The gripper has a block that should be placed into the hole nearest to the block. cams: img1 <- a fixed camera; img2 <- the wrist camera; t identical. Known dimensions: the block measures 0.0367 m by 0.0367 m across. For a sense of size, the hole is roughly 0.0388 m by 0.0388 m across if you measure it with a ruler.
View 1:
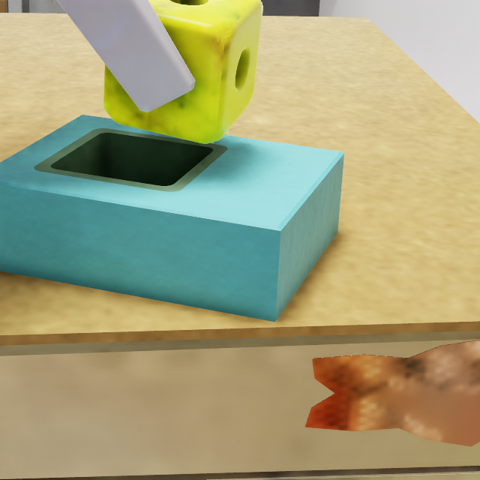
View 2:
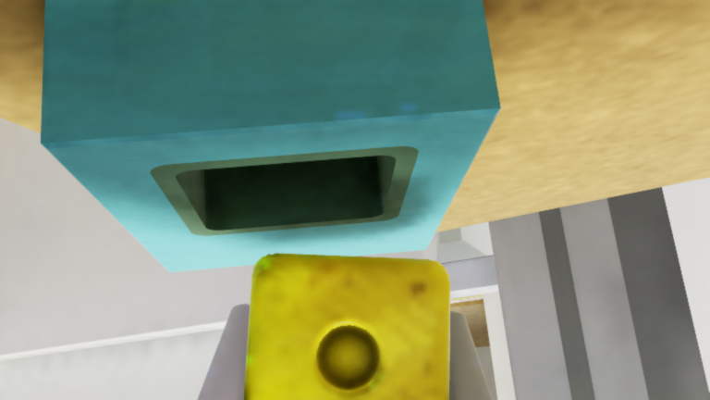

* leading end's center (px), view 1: x=179, y=112
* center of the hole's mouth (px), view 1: x=134, y=157
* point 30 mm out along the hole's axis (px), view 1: x=134, y=60
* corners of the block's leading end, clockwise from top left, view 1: x=101, y=122, x=147, y=79, x=253, y=103, x=215, y=150
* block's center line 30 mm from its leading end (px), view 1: x=186, y=19
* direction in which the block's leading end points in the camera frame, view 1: [-0.09, 0.84, 0.53]
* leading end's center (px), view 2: x=351, y=265
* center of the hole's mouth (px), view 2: x=291, y=197
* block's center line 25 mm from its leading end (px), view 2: x=346, y=391
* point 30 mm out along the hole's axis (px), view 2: x=303, y=351
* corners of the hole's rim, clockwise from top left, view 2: x=171, y=172, x=397, y=154, x=382, y=216, x=208, y=231
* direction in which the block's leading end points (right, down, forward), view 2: [0.04, -0.98, 0.21]
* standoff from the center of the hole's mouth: 12.6 mm
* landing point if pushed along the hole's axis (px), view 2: x=345, y=207
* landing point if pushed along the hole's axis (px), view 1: x=178, y=151
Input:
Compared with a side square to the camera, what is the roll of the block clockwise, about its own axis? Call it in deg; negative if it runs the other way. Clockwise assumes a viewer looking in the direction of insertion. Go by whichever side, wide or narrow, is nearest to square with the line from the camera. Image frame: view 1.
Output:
+19
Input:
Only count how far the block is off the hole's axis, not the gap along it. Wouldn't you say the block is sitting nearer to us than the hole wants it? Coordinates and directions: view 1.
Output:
No
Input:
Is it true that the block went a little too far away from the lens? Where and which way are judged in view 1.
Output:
Yes
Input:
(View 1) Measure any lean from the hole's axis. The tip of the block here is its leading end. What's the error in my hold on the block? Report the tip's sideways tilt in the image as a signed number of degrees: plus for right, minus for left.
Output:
-2°
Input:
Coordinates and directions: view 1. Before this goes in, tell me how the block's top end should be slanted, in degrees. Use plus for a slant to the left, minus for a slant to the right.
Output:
+2°
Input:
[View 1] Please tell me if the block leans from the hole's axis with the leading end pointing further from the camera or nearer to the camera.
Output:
further
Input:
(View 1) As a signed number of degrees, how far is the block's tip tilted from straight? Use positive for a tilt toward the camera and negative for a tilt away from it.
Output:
-9°
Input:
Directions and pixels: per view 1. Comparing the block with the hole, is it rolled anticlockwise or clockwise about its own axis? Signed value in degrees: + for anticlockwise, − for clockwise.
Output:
+1
